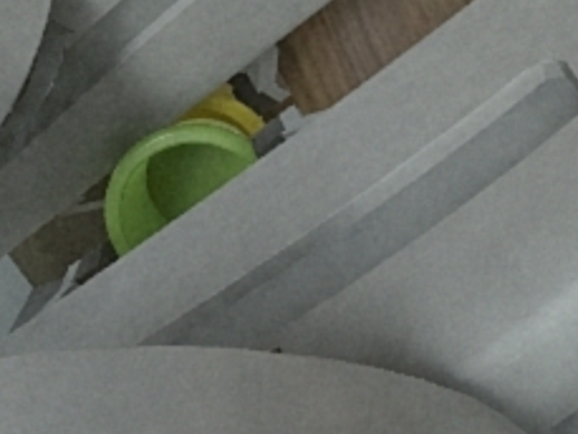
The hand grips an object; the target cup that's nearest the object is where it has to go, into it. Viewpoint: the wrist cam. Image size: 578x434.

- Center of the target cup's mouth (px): (198, 169)
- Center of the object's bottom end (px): (203, 177)
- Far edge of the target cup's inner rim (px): (185, 222)
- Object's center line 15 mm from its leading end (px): (200, 191)
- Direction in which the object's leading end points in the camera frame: [0.08, -0.25, 0.97]
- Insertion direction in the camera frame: [0.14, -0.42, 0.90]
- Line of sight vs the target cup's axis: 28°
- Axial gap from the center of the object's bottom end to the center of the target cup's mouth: 9.5 mm
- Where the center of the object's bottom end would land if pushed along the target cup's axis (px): (206, 164)
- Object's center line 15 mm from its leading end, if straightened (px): (197, 200)
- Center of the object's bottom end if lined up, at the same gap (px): (195, 182)
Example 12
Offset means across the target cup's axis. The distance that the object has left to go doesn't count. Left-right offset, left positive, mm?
-2.1 mm
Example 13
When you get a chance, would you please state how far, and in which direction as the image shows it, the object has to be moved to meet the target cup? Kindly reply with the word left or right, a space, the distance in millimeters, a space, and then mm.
left 2.1 mm
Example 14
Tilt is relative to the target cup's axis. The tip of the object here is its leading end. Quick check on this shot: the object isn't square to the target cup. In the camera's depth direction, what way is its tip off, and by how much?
Away from the camera, 11°
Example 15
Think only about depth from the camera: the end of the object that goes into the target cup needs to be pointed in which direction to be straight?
Toward the camera
